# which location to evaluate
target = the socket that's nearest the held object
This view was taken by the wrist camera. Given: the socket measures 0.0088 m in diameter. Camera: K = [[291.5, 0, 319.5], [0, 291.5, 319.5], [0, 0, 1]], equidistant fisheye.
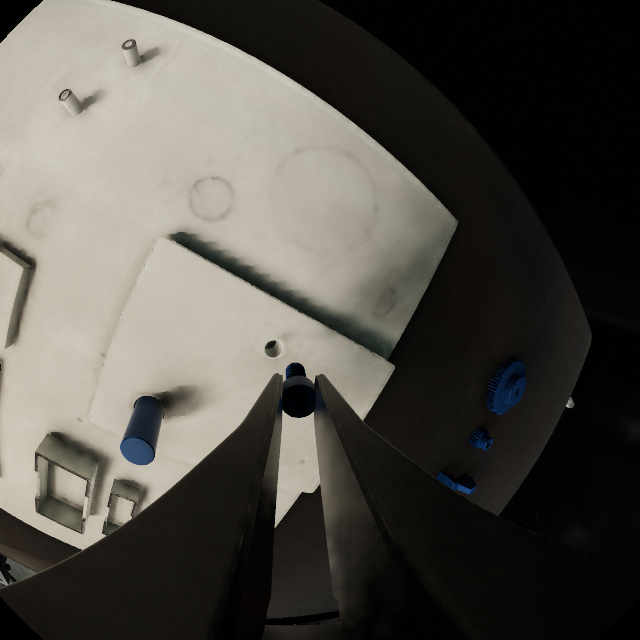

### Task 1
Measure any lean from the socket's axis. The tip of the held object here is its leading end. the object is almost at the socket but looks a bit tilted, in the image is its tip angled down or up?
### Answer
its tip is angled down.
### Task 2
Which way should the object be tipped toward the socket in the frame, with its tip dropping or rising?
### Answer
rising
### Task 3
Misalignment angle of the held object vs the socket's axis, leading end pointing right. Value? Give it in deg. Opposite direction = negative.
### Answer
13
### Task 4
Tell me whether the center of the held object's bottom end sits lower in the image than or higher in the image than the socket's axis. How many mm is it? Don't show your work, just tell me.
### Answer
0 mm
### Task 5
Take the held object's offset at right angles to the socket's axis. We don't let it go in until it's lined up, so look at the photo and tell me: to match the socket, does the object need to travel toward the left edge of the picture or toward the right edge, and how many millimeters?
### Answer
Toward the left edge, 3 mm
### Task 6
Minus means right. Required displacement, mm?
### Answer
3 mm
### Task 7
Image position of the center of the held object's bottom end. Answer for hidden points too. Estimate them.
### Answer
(295, 370)
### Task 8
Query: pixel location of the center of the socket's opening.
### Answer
(273, 349)
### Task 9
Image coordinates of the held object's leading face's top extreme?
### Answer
(294, 361)
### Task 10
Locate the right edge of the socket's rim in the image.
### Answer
(282, 348)
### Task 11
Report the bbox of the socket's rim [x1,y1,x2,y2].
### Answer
[264, 340, 282, 357]
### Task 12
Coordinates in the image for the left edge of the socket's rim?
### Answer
(264, 350)
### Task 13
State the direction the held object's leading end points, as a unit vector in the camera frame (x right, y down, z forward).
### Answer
[-0.13, -0.19, 0.97]
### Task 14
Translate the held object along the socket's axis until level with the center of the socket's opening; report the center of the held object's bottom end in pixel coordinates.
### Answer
(278, 348)
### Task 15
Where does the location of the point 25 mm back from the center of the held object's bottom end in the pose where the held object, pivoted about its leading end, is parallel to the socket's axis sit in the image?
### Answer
(316, 399)
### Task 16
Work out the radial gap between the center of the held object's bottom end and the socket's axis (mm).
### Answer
3 mm
